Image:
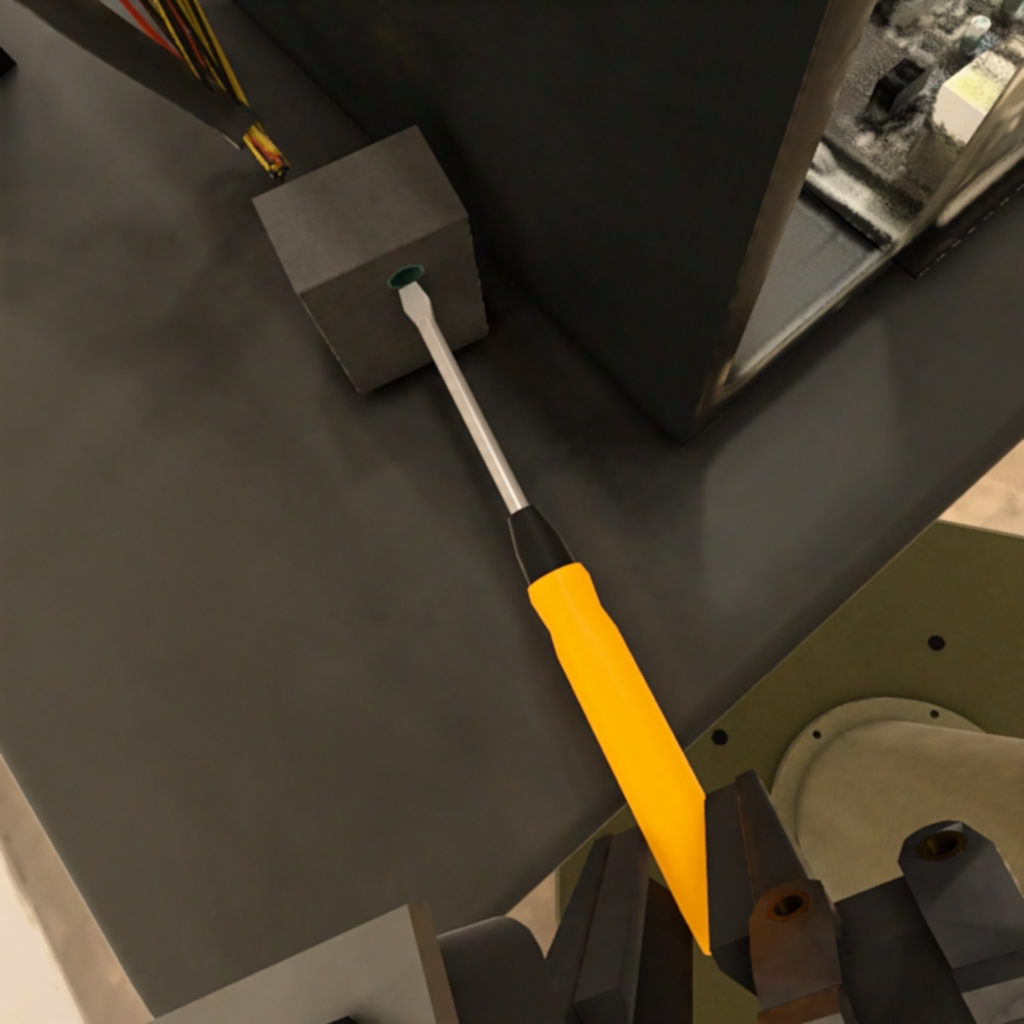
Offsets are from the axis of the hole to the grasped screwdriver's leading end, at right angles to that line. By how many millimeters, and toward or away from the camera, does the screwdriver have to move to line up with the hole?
1.6 mm toward the camera.
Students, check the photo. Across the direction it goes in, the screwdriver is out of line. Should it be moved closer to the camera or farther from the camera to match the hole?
Closer
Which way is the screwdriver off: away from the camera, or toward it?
away
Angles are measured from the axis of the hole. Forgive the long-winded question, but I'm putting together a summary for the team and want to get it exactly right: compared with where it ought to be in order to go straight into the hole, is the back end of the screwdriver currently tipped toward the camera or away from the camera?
Toward
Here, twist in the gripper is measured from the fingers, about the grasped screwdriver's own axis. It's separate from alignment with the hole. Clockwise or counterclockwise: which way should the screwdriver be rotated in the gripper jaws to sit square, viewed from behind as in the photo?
Counterclockwise
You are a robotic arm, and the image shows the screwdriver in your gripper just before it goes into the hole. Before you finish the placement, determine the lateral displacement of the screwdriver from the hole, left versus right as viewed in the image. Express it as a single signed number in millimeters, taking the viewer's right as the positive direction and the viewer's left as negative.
-0.9 mm
